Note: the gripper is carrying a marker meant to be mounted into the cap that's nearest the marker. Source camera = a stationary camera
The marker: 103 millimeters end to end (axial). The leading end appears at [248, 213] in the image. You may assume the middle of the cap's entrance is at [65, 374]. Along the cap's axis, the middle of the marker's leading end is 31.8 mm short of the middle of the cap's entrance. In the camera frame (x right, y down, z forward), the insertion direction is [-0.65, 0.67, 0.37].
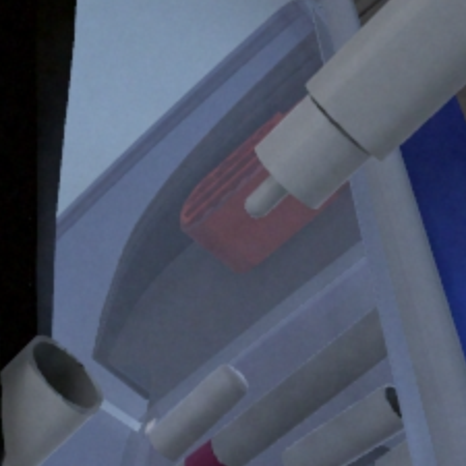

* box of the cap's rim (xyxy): [32, 342, 96, 407]
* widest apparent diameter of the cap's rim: 84 px
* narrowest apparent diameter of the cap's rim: 35 px
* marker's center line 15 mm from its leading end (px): [340, 125]
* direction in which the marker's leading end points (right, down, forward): [-0.64, 0.66, 0.39]
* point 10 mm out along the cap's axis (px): [116, 324]
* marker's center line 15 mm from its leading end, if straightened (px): [340, 125]
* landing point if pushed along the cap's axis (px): [77, 379]
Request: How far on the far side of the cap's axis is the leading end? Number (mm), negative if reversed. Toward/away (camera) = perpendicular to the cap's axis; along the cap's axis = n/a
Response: 2
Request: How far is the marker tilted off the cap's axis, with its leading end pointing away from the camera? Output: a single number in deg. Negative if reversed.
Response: 1
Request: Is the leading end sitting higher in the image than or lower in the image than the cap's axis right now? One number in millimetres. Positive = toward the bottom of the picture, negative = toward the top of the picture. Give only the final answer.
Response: 2
